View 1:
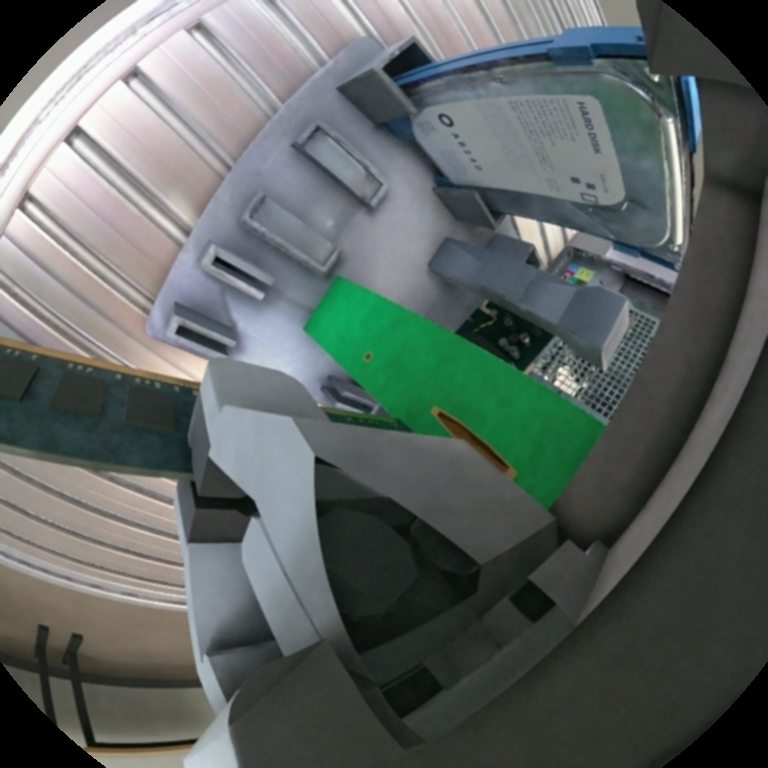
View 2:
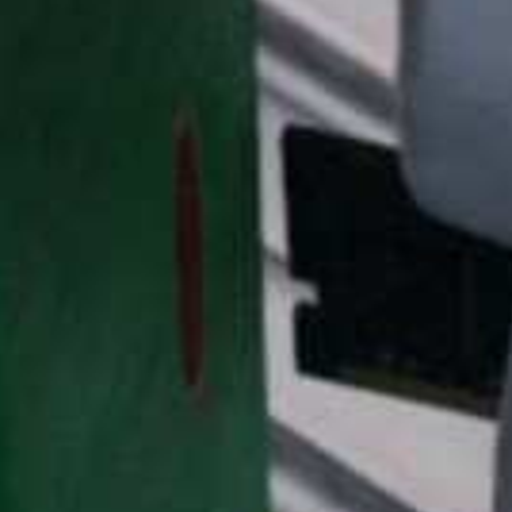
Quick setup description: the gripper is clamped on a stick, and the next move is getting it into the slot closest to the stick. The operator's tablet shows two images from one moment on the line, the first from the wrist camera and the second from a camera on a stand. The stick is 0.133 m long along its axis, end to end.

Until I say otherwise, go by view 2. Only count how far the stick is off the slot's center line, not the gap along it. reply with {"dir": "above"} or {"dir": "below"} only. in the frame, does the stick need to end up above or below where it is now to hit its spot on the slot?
{"dir": "below"}

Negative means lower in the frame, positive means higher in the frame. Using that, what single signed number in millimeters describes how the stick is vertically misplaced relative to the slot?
+3 mm

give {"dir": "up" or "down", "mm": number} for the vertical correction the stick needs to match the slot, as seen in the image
{"dir": "down", "mm": 3}

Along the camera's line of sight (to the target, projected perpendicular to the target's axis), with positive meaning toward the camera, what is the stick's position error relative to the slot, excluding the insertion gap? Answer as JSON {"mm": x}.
{"mm": -14}

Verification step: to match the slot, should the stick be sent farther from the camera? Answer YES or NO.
NO

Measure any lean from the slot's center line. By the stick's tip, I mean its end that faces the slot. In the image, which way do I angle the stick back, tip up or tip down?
Tip up

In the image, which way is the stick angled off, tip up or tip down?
Tip down

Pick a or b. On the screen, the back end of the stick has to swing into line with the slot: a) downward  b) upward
a

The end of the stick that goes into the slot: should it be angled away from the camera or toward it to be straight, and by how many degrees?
Away from the camera, 2°

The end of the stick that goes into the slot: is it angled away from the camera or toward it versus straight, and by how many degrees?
Toward the camera, 2°

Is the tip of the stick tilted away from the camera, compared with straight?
No
